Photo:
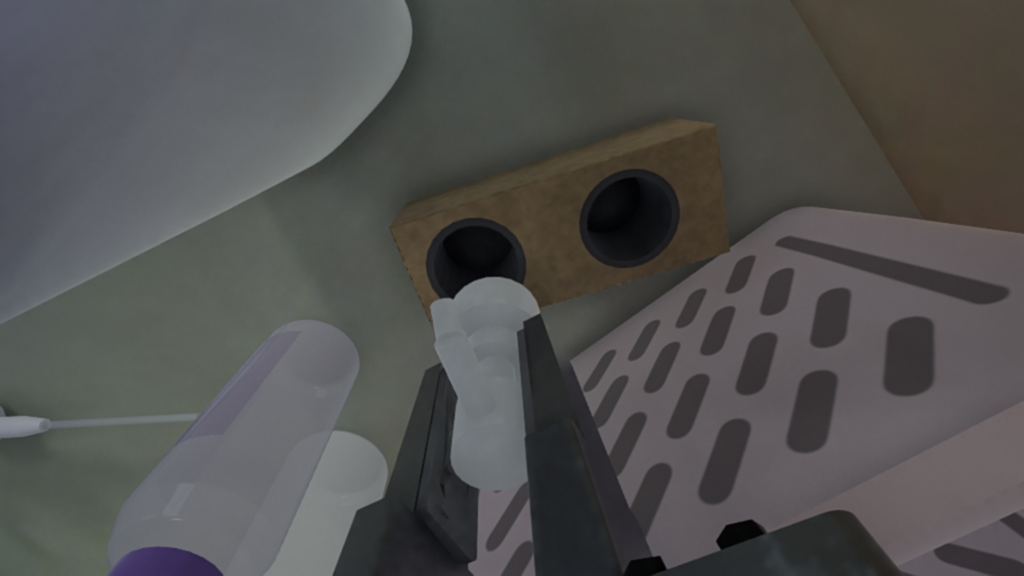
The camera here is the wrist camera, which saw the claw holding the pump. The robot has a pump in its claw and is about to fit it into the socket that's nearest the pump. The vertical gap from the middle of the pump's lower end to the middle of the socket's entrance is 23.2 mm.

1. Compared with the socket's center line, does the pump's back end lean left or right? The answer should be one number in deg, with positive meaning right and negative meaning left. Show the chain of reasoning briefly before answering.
Leading end at (494, 318)
50 mm back along its center line: (493, 448)
If it were straight, that would be at (500, 451)
The difference has a component of 7.5 px left
At about 5.8 px/mm, that's 7.5 / 5.8 = 1.3 mm
Its back end leans asin(1.3 / 50) = 1° that way, so its leading end points right
So: -1

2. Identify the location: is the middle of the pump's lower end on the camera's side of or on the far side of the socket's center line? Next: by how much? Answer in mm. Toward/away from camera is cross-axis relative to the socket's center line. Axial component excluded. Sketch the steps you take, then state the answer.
Leading end at (494, 318), socket at (476, 267)
Gap along the axis ≈ 23.2 mm
Pushed straight in, it lands at (493, 284)
Its miss has a component of 17.6 px away from the camera
Scale that way ≈ 2.91 px/mm
Offset = 17.6 / 2.91 = 6.0 mm
So: 6.0 mm to the far side

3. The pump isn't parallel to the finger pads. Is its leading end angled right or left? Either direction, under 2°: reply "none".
none

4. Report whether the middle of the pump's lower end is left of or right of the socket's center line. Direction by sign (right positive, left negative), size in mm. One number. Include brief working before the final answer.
Leading end at (494, 318), socket at (476, 267)
Gap along the axis ≈ 23.2 mm
Pushed straight in, it lands at (493, 284)
Its miss has a component of 16.5 px right
Scale that way ≈ 3.15 px/mm
Offset = 16.5 / 3.15 = 5.2 mm
So: +5.2

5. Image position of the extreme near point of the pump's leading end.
(494, 275)

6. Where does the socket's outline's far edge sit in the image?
(476, 306)

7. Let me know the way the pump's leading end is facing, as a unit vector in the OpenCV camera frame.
[-0.03, -0.39, 0.92]

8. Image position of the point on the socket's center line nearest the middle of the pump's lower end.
(475, 298)
